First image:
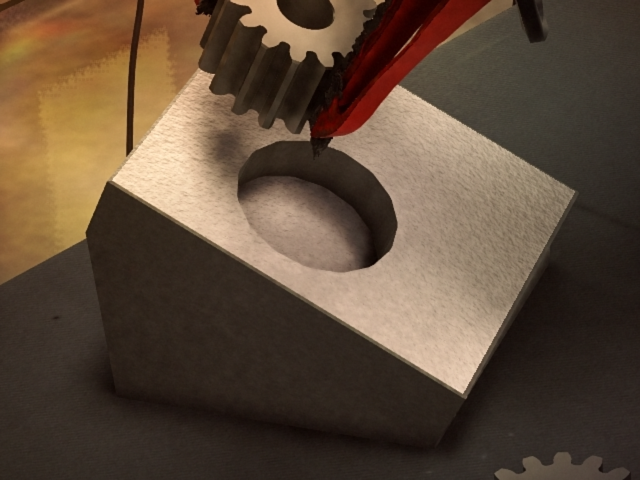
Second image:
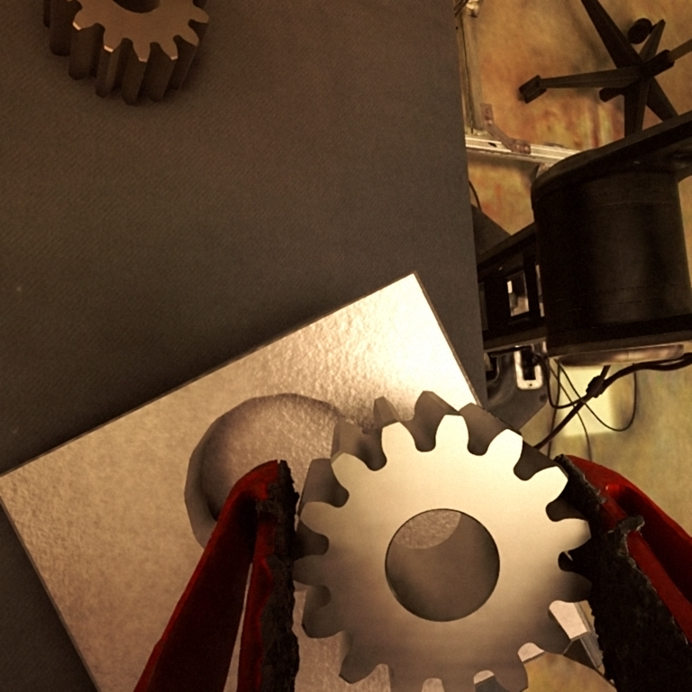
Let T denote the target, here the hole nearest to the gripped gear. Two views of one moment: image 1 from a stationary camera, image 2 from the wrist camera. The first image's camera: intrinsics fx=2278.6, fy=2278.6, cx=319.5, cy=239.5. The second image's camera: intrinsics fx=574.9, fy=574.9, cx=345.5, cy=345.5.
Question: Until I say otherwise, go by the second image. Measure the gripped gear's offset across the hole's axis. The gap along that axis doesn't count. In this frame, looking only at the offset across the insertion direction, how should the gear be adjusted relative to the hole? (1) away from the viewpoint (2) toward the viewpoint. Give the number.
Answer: 1
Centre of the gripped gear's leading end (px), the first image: [274, 74]
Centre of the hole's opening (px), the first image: [317, 204]
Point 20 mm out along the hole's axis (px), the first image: [343, 156]
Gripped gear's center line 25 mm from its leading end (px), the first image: [305, 7]
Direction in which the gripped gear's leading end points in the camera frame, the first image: [-0.33, 0.62, 0.71]
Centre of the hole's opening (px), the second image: [284, 493]
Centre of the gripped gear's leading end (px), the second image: [419, 506]
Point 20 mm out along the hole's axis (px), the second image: [272, 523]
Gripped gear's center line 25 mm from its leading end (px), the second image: [442, 564]
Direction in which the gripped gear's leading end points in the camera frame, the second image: [0.00, -0.04, 1.00]
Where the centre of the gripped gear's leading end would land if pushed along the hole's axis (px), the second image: [405, 470]
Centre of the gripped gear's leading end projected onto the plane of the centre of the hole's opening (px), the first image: [244, 137]

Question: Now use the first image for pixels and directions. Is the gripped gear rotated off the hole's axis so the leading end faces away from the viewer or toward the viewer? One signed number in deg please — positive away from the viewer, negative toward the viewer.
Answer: 0
